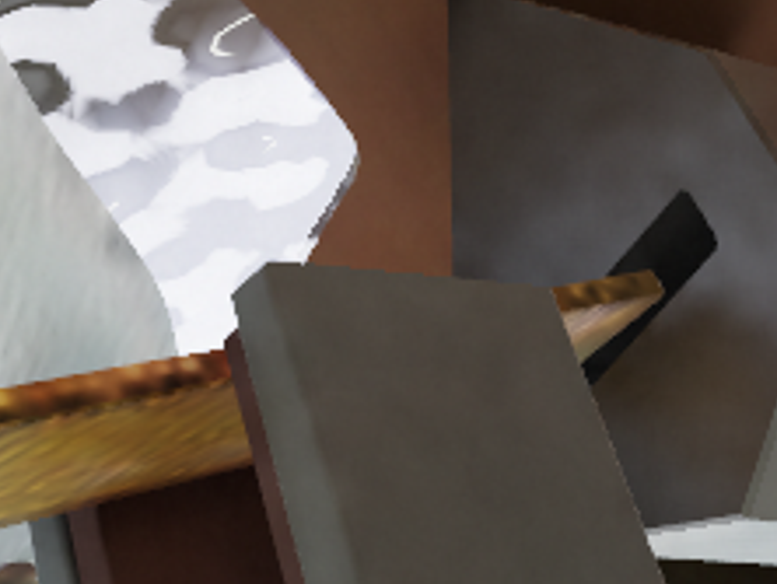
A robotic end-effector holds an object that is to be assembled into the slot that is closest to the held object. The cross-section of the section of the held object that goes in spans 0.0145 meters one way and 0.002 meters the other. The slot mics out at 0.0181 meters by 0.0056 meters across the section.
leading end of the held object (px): (601, 331)
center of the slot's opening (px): (623, 302)
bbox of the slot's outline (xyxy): [535, 184, 720, 416]
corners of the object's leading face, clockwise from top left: (532, 368), (660, 265), (674, 290), (545, 393)
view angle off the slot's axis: 46°
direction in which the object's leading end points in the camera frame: [0.68, -0.09, 0.72]
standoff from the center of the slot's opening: 1.6 mm
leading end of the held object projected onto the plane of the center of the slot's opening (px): (617, 333)
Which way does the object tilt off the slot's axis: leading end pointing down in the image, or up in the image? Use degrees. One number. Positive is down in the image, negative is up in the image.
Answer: -13
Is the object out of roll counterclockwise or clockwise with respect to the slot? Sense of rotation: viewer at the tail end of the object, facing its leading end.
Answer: clockwise
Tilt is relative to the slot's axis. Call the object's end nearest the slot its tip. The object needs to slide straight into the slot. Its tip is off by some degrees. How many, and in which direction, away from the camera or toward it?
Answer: 9 degrees, away from the camera.
